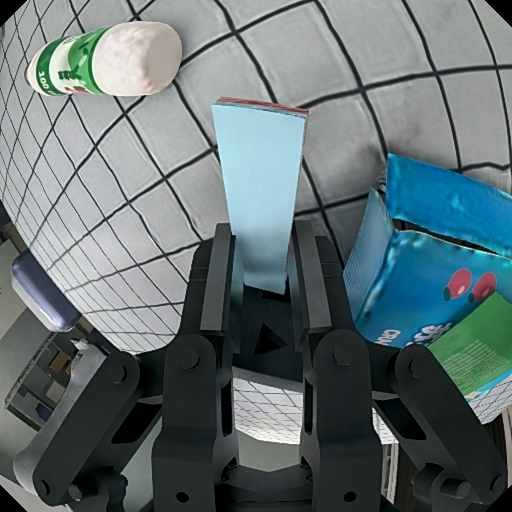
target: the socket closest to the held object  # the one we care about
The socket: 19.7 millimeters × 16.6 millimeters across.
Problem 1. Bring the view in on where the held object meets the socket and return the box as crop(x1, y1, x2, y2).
crop(140, 30, 420, 310)
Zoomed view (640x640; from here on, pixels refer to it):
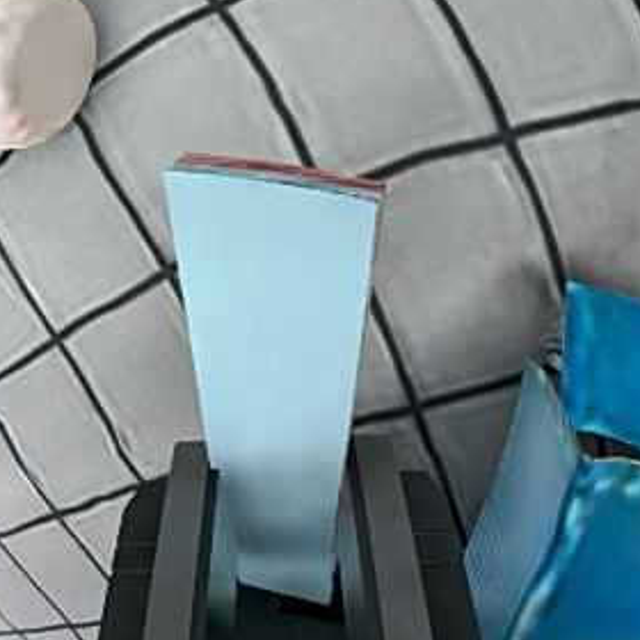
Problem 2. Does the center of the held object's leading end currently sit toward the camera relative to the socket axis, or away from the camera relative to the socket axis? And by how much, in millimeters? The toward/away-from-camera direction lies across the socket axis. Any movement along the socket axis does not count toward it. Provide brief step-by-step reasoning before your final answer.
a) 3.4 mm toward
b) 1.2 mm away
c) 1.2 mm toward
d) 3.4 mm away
Leading end at (292, 556), socket at (326, 582)
Gap along the axis ≈ 3.6 mm
Pushed straight in, it lands at (292, 566)
Its miss has a component of 14.8 px away from the camera
Scale that way ≈ 4.35 px/mm
Offset = 14.8 / 4.35 = 3.4 mm
Final answer: d
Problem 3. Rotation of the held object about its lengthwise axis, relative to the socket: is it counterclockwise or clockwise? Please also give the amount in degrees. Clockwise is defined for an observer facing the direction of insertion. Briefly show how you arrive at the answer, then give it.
Across its leading end, its midline runs from (248, 545) to (338, 567)
Matched to the socket, that would run from (247, 546) to (338, 566)
So it's rolled about 1° clockwise
Final answer: 1° clockwise
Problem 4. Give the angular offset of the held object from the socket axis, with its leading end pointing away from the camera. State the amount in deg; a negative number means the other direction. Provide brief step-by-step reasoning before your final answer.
Leading end at (292, 556)
50 mm back along its center line: (285, 383)
If it were straight, that would be at (287, 326)
The difference has a component of 49.6 px toward the camera
At about 4.81 px/mm, that's 49.6 / 4.81 = 10.3 mm
Its tail end leans asin(10.3 / 50) = 12° that way, so its leading end points away from the camera
Final answer: 12
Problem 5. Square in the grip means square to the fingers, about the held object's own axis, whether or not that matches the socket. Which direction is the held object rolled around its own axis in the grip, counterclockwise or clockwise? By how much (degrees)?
17° clockwise
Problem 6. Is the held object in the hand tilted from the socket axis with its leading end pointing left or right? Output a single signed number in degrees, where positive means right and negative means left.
0
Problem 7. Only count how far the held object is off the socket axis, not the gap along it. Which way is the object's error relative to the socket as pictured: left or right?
Left
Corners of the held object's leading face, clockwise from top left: (258, 511), (346, 531), (328, 604), (235, 581)
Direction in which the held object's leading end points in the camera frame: [0.06, 0.44, 0.89]
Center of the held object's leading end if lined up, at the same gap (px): (327, 572)
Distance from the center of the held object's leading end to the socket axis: 7.4 mm
